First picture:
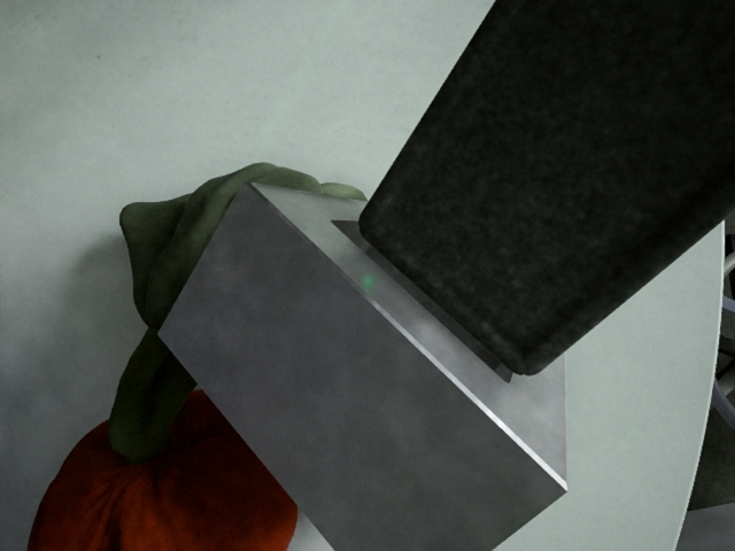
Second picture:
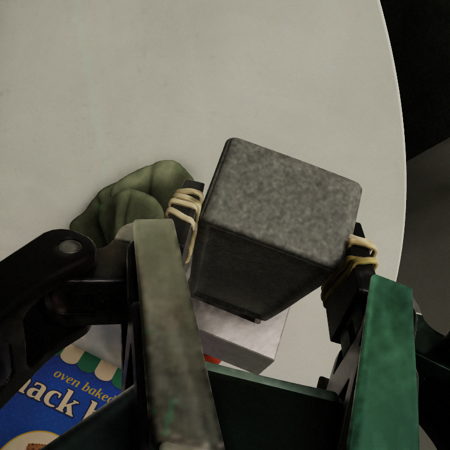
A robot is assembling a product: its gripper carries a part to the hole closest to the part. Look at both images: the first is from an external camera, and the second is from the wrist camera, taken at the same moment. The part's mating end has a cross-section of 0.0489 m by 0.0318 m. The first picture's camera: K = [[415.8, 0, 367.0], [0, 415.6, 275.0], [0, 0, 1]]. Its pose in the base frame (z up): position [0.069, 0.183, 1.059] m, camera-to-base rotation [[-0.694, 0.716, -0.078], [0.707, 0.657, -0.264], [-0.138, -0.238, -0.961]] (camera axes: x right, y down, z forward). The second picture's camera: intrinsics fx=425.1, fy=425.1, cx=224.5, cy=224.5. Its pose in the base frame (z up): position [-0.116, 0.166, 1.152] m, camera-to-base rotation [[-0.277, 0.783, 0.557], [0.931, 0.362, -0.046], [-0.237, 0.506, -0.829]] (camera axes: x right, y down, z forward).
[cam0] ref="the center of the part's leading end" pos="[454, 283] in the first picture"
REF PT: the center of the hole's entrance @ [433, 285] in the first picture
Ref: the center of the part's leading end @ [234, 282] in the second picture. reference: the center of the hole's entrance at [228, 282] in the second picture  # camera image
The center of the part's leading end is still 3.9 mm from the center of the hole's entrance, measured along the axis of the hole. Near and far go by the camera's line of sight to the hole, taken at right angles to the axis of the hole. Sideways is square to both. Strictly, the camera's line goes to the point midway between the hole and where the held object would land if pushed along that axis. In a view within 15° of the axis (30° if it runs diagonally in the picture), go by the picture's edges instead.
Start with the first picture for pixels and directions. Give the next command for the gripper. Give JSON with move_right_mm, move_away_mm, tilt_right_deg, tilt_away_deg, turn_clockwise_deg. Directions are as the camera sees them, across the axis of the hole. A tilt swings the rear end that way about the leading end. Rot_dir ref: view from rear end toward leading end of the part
{"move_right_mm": -3.3, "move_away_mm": 0.7, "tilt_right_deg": 0, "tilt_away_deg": 10, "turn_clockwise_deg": 2}

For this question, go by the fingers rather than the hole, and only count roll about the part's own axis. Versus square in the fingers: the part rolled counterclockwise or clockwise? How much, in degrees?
Clockwise, 7°
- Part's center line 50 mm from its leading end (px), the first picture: [622, 87]
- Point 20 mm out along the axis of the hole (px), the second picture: [233, 269]
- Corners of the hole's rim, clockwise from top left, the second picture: [199, 243], [276, 274], [259, 324], [177, 291]
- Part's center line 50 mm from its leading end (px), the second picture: [247, 260]
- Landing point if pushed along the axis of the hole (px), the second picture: [233, 285]
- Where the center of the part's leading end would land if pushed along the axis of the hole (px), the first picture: [443, 295]
